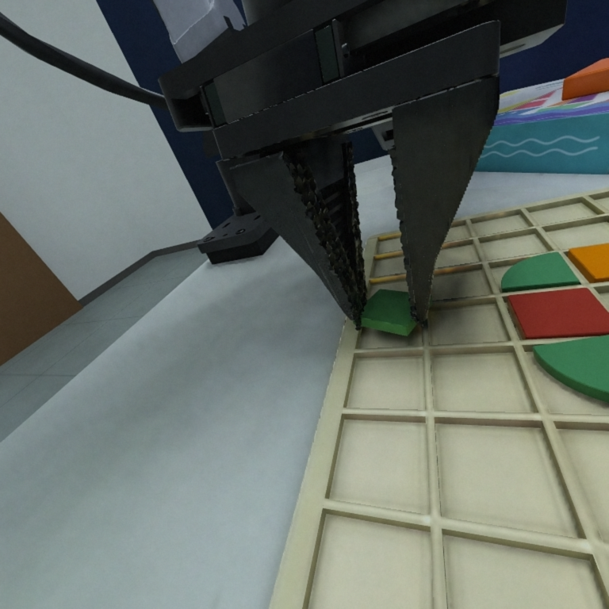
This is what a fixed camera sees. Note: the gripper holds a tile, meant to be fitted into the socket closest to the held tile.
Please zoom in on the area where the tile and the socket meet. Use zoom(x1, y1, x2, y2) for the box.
zoom(320, 220, 470, 370)
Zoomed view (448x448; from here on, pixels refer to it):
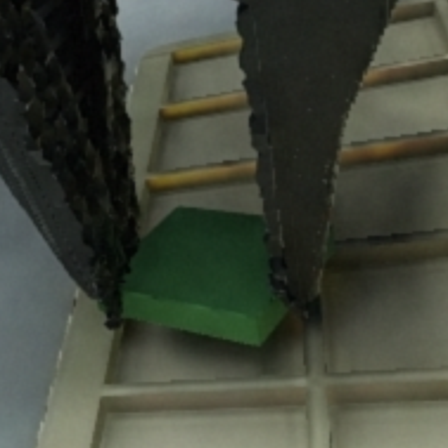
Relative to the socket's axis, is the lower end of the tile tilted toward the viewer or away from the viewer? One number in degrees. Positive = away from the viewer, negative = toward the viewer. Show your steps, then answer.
Lower end at (215, 281)
10 mm back along its center line: (207, 223)
If it were straight, that would be at (204, 227)
The difference has a component of 3.0 px away from the viewer
At about 3.77 px/mm, that's 3.0 / 3.77 = 0.8 mm
Its rear end leans asin(0.8 / 10) = 5° that way, so its lower end points toward the viewer
Answer: -5
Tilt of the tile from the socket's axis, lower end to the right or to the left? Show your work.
Lower end at (215, 281)
10 mm back along its center line: (207, 223)
If it were straight, that would be at (204, 227)
The difference has a component of 3.7 px to the right
At about 7.17 px/mm, that's 3.7 / 7.17 = 0.5 mm
Its rear end leans asin(0.5 / 10) = 3° that way, so its lower end points to the left
Answer: Left
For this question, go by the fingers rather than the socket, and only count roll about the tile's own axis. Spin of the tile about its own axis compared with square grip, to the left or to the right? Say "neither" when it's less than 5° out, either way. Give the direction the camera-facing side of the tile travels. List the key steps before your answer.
Across its lower end, its midline runs from (141, 268) to (301, 296)
Square in the fingers, that would run from (131, 281) to (308, 280)
So it's rolled about 18° to the left
Answer: Left
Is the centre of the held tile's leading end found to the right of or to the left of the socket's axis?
Right
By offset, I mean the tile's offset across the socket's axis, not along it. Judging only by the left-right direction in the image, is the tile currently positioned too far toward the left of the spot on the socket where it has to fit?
No
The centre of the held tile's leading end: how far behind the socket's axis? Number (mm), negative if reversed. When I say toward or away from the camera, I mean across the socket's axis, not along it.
3.3
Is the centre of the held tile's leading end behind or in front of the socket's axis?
Behind
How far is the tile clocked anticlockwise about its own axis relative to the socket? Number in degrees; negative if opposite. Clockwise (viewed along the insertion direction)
-24
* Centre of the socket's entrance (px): (205, 316)
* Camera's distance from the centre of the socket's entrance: 13.9 cm
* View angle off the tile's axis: 58°
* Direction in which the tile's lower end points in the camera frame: [0.26, 0.85, 0.45]
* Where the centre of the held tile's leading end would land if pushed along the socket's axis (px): (219, 299)
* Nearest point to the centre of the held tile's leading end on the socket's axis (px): (201, 297)
